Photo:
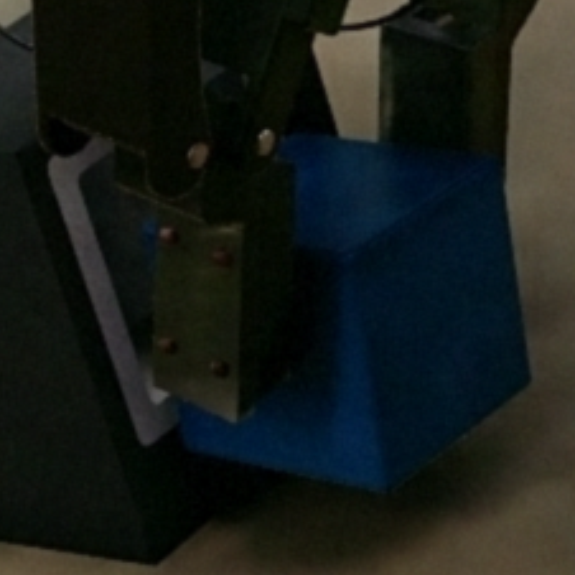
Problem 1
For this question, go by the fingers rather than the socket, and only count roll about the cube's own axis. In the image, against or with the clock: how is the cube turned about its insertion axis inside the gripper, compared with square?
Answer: with the clock

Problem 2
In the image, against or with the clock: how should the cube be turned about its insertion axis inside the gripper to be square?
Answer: against the clock

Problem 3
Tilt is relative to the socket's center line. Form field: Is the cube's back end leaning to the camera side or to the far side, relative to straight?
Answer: The back end leans 3° to the far side.

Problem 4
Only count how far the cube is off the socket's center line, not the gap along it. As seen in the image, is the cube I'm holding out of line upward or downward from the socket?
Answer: downward

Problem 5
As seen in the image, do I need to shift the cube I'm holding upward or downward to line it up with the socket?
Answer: upward

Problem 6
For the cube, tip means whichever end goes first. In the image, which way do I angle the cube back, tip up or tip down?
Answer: Tip down

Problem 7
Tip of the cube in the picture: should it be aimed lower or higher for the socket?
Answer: lower

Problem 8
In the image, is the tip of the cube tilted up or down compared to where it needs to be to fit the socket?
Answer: up

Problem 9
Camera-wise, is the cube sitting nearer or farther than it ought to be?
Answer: farther

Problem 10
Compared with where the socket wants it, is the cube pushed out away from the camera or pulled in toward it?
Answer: Pushed out

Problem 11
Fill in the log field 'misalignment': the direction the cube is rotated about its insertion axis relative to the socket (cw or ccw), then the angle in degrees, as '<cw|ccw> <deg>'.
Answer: cw 5
